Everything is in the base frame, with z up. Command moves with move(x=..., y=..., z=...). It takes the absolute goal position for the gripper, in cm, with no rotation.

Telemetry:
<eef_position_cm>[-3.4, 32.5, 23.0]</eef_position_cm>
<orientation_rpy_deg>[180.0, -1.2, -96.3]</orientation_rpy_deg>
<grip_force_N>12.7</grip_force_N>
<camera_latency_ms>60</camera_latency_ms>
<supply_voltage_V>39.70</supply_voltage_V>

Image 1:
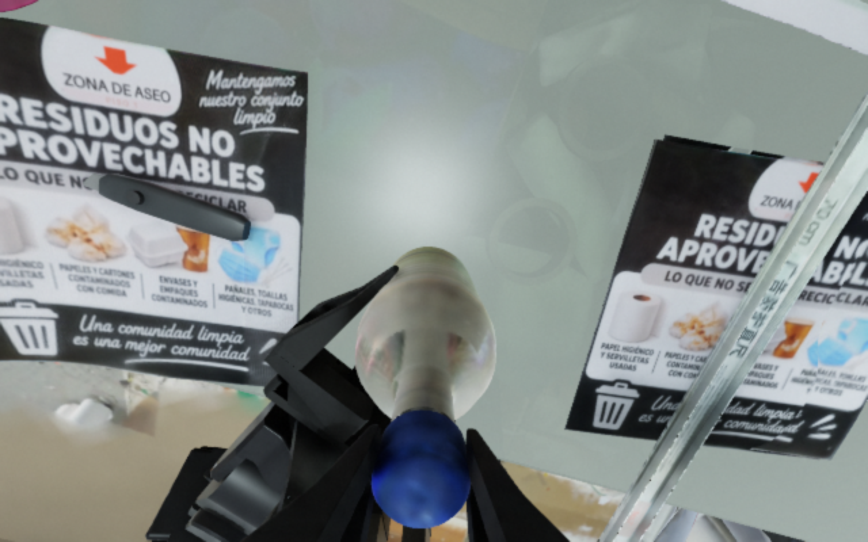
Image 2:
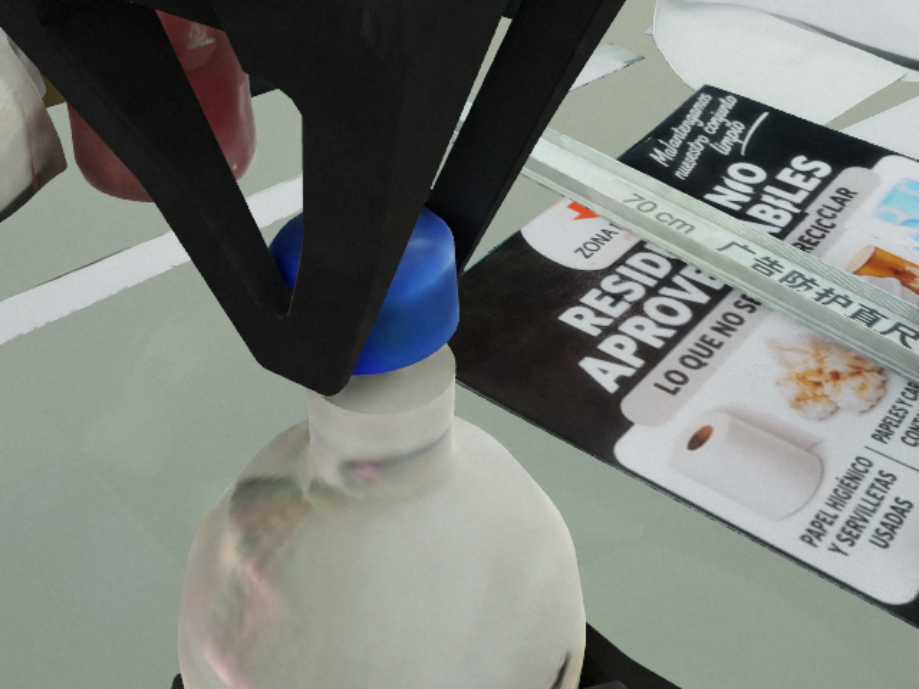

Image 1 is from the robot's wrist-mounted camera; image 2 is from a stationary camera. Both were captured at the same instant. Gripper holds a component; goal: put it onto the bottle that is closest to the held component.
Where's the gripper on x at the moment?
-3.4 cm

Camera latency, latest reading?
60 ms
